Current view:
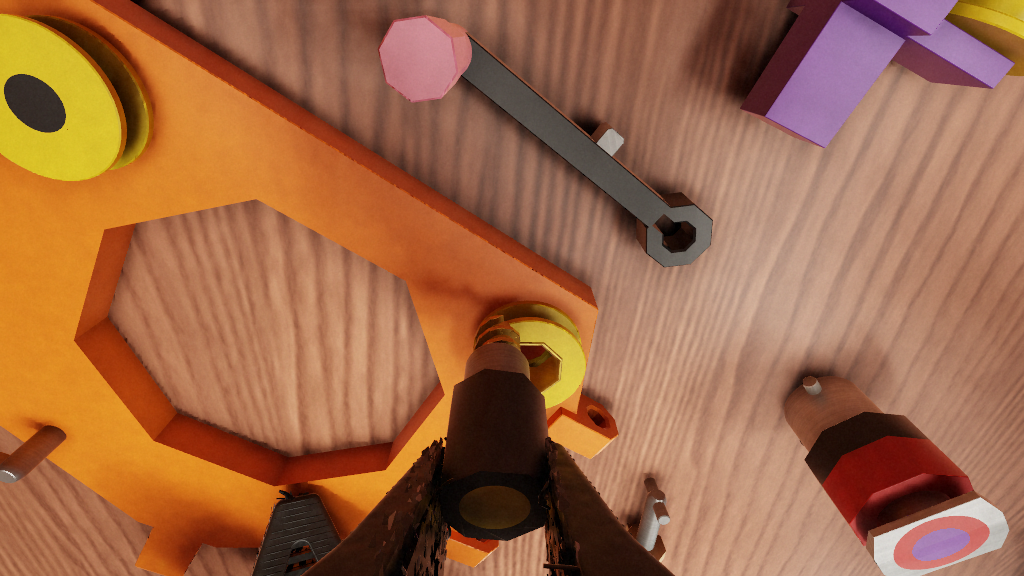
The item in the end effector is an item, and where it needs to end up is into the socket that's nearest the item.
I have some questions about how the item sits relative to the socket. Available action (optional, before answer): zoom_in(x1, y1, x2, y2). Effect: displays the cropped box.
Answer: zoom_in(360, 180, 670, 490)
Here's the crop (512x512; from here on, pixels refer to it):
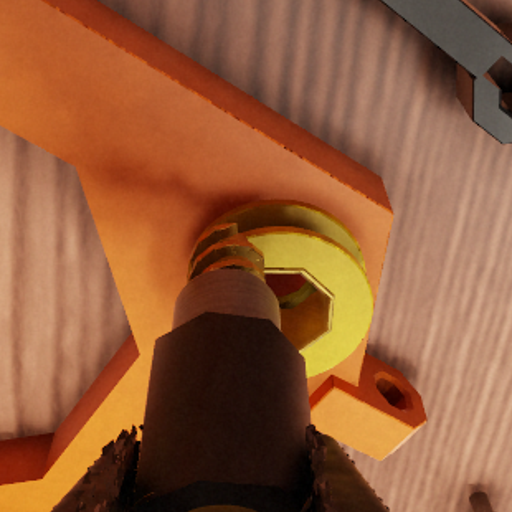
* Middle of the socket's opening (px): (278, 313)
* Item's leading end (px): (228, 249)
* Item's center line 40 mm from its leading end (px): (224, 441)
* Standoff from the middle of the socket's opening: 0.7 mm
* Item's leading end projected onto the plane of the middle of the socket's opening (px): (228, 246)
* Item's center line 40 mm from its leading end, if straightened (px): (224, 431)
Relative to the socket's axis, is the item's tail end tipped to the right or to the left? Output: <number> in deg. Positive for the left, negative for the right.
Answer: 0
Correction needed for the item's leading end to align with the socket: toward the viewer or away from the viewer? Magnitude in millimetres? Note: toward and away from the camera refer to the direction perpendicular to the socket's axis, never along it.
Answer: Away, 14.8 mm
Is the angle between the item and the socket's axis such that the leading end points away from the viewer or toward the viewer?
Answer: Toward
